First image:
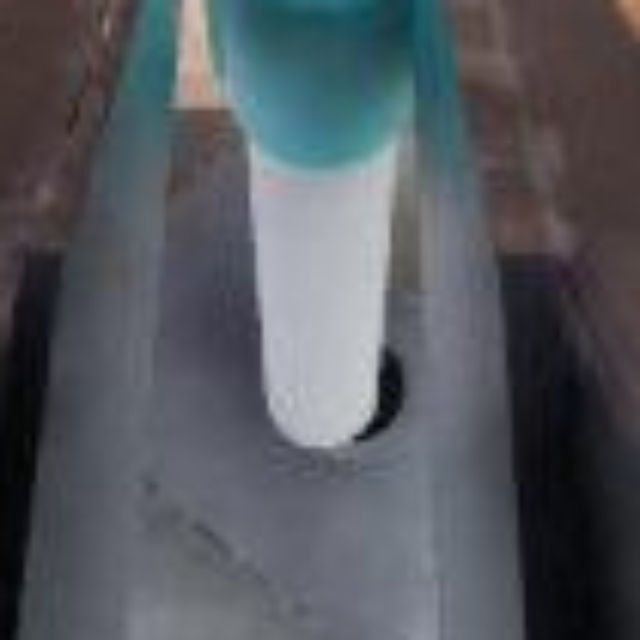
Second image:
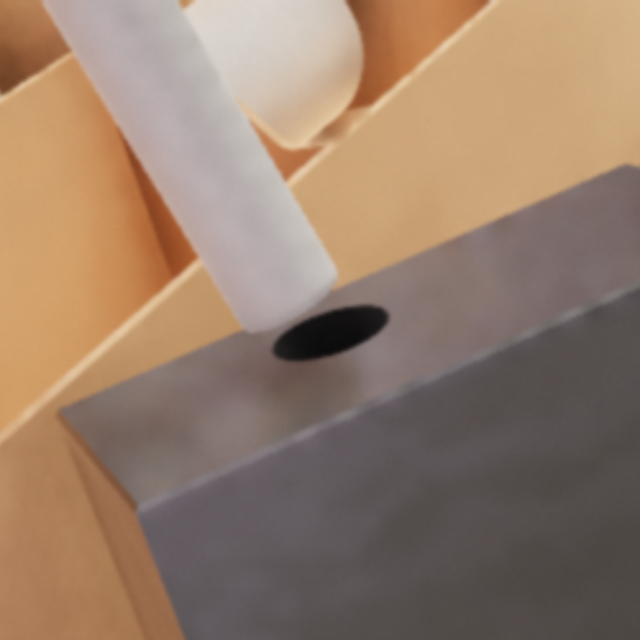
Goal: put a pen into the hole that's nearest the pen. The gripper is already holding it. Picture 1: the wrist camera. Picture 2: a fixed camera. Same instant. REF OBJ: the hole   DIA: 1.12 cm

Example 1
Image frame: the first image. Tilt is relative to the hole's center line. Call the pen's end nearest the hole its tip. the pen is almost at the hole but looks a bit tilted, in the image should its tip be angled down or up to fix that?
its tip should be angled up.
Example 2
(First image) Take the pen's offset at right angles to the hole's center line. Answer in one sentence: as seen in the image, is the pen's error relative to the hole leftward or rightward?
Its error is leftward.
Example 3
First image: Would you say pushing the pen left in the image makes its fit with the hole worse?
Yes
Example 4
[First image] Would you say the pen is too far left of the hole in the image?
Yes
